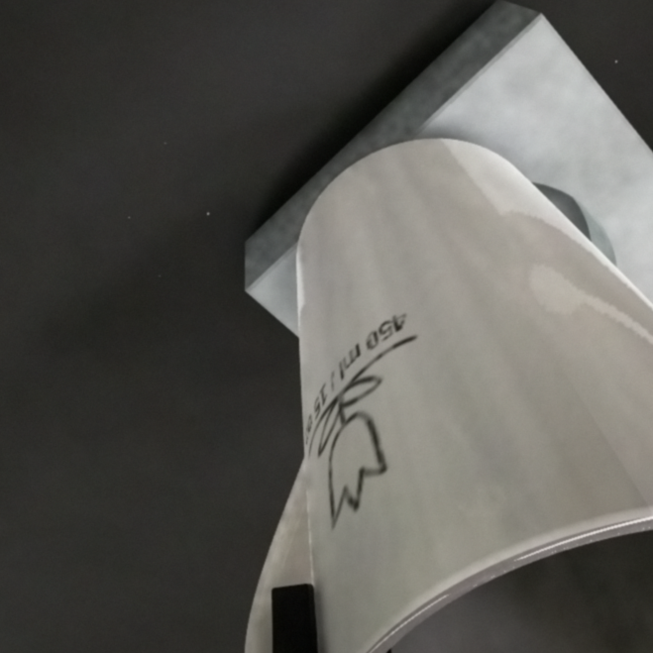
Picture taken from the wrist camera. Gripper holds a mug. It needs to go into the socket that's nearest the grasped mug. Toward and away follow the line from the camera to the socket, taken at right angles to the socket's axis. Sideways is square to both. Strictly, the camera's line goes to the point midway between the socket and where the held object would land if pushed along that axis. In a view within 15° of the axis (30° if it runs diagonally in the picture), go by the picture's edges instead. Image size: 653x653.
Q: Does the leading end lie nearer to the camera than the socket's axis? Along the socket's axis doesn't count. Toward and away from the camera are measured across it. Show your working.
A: Leading end at (418, 250), socket at (496, 298)
Gap along the axis ≈ 6.3 mm
Pushed straight in, it lands at (414, 241)
Its miss has a component of 89.8 px nearer to the camera
Scale that way ≈ 3.03 px/mm
Offset = 89.8 / 3.03 = 29.6 mm
Answer: Yes

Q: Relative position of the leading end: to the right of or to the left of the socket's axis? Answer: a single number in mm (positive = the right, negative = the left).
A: -12.1

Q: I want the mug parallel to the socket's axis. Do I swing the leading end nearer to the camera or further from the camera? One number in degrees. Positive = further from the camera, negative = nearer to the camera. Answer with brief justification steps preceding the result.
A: If it were straight, the mug would be seen about 25° from end-on
It's seen about 35° from end-on
Its rear end leans 35 - 25 = 10° further from the camera, so its leading end points nearer to the camera
Answer: 10
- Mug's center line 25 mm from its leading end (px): (440, 301)
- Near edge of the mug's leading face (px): (359, 156)
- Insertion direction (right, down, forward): [-0.06, -0.42, 0.91]
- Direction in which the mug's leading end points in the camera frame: [-0.11, -0.55, 0.83]
